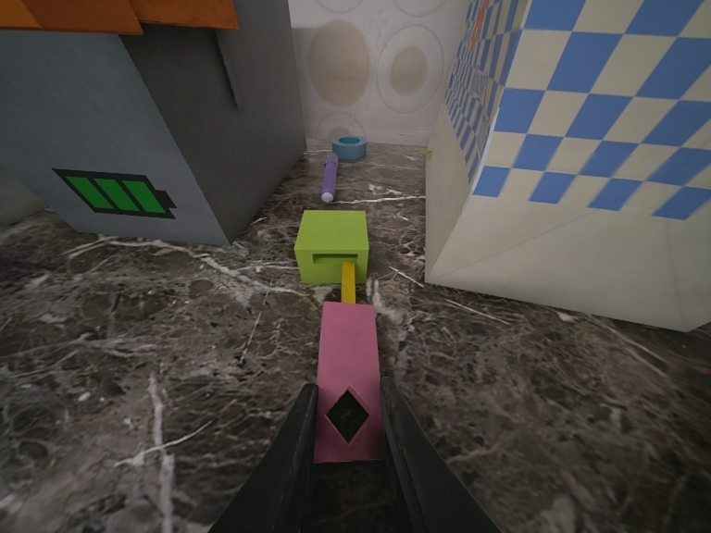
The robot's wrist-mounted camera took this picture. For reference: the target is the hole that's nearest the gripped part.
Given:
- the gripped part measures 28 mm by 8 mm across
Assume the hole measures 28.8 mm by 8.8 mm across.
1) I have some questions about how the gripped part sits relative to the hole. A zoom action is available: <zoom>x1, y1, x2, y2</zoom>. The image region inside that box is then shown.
<zoom>170, 210, 420, 460</zoom>
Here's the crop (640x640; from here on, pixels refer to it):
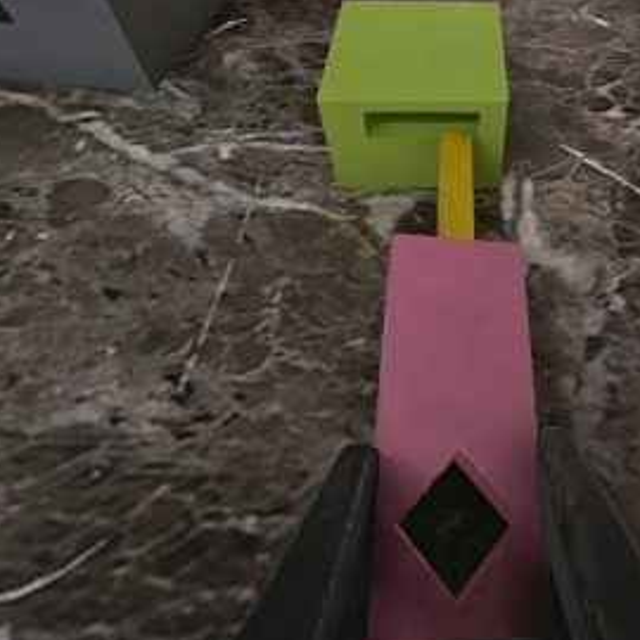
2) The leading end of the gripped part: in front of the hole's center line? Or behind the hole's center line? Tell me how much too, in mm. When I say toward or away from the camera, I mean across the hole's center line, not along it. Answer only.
Behind, 2.3 mm
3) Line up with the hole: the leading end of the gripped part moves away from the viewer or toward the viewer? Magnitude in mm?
Toward, 2.3 mm
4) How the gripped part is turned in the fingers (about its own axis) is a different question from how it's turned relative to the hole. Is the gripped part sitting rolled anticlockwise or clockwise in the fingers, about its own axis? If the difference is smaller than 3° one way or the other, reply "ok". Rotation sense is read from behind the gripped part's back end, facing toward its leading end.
Clockwise
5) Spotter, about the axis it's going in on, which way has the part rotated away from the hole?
Clockwise
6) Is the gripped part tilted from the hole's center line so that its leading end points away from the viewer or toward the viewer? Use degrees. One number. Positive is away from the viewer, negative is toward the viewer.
-6
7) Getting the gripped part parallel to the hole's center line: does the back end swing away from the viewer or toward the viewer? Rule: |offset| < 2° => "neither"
Toward
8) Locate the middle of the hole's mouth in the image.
[423, 125]
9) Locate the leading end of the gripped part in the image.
[455, 134]
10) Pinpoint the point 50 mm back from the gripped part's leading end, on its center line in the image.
[455, 333]
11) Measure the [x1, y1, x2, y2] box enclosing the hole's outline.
[362, 112, 481, 137]
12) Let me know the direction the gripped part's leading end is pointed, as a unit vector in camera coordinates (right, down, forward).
[-0.02, -0.80, 0.61]
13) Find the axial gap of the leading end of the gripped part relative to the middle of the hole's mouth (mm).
0.8 mm
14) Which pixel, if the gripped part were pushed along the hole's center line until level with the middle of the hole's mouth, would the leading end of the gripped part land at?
[455, 132]
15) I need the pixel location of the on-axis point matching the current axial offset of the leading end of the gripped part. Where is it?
[422, 127]
